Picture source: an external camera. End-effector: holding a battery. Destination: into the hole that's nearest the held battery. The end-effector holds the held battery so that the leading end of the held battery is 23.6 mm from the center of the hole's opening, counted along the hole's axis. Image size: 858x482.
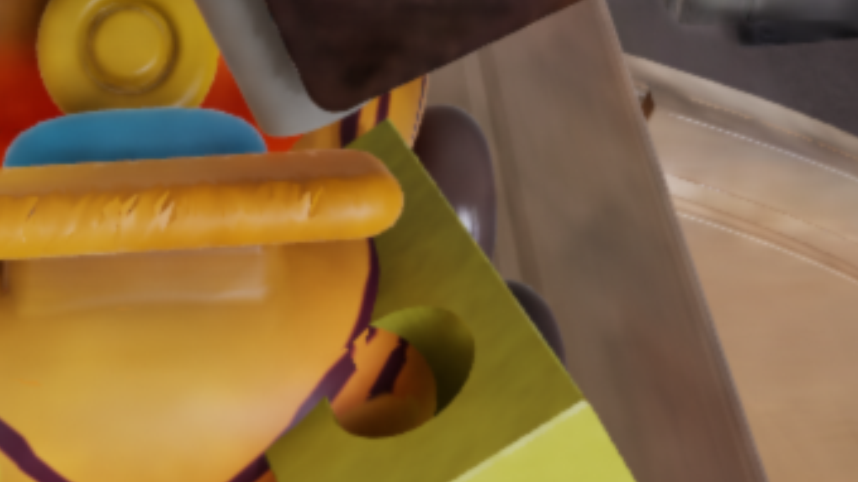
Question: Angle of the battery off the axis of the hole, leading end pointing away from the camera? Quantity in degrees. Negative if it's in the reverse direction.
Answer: -16
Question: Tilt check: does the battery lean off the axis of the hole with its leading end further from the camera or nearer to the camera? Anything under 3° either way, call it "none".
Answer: nearer
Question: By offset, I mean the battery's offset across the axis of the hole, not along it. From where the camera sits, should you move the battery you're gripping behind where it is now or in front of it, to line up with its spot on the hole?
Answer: In front
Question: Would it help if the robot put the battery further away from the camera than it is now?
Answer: No
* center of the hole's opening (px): (398, 371)
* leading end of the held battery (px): (340, 106)
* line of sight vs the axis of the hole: 46°
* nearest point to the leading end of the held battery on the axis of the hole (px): (281, 206)
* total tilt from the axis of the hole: 18°
